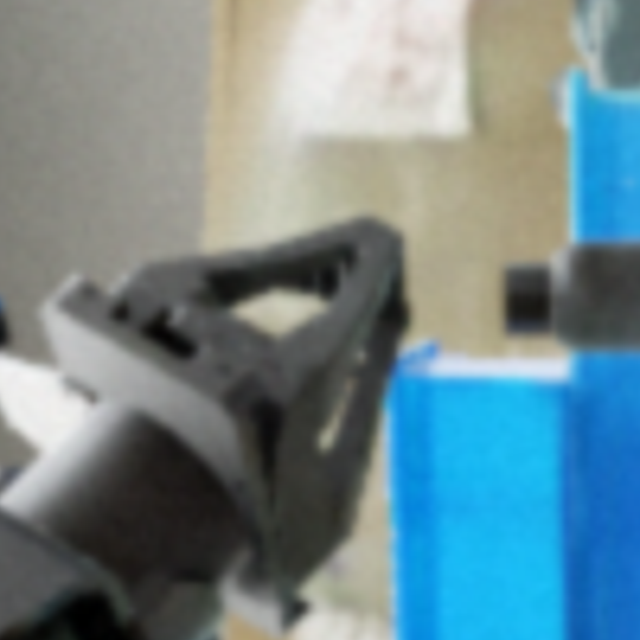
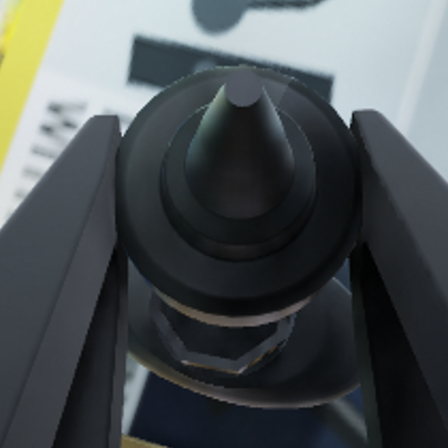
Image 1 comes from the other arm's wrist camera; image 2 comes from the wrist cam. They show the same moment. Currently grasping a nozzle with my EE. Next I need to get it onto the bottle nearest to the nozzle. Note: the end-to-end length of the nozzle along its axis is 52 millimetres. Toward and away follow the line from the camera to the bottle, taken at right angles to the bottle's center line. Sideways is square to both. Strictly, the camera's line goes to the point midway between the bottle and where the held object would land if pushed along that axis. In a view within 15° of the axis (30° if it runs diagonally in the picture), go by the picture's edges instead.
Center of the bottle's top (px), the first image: (504, 299)
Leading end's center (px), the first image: (402, 277)
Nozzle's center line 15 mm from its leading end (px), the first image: (352, 278)
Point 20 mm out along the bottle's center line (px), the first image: (436, 299)
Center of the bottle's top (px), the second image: (223, 296)
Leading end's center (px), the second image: (238, 212)
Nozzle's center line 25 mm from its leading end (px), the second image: (239, 168)
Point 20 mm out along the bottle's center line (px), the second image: (220, 279)
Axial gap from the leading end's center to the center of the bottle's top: 30 mm
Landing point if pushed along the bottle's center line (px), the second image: (239, 249)
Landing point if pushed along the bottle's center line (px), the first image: (503, 276)

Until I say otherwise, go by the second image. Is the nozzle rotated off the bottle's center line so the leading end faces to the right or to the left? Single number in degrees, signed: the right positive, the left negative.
-0.7

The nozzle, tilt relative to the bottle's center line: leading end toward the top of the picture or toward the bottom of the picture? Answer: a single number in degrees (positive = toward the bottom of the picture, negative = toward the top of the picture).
-0.6

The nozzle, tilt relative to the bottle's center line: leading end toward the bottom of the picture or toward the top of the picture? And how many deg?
0.6° up

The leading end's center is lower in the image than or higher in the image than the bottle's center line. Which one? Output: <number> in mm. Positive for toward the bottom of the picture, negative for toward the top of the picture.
-7

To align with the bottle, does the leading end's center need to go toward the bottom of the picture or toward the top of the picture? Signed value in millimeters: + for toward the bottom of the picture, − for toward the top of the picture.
7
